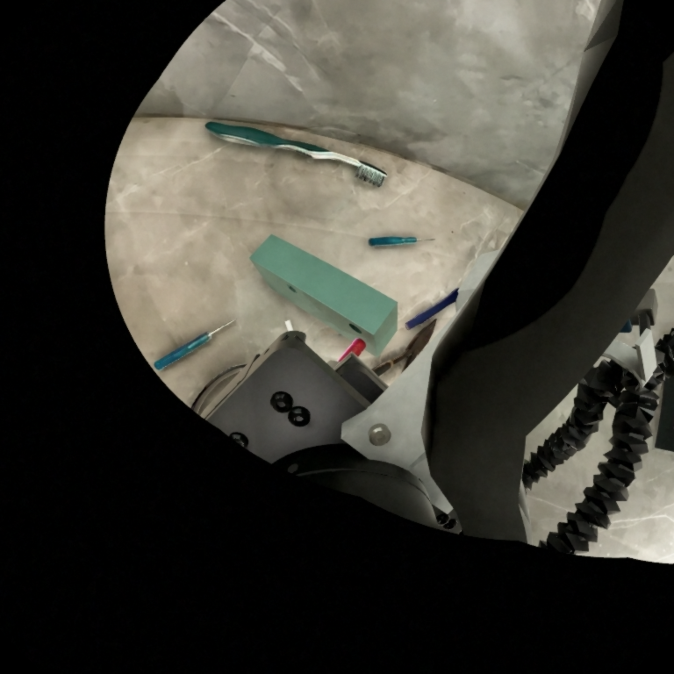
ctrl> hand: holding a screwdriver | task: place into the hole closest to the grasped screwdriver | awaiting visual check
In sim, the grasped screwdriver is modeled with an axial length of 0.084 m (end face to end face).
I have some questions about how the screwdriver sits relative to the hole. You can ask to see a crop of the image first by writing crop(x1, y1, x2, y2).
crop(330, 270, 430, 370)
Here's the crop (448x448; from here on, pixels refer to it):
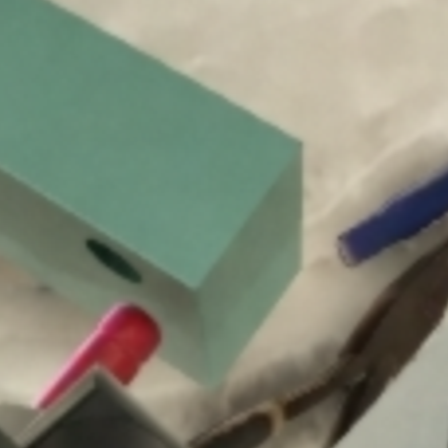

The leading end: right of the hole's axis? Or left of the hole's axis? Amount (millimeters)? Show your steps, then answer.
Leading end at (147, 313), hole at (113, 261)
Gap along the axis ≈ 3.5 mm
Pushed straight in, it lands at (162, 293)
Its miss has a component of 58.2 px right
Scale that way ≈ 7.31 px/mm
Offset = 58.2 / 7.31 = 8.0 mm
So: right, 8.0 mm

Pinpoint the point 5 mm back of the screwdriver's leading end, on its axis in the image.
(124, 341)

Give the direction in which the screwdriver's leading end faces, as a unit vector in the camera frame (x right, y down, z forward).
[0.63, -0.76, 0.12]

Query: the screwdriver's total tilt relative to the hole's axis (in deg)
5°
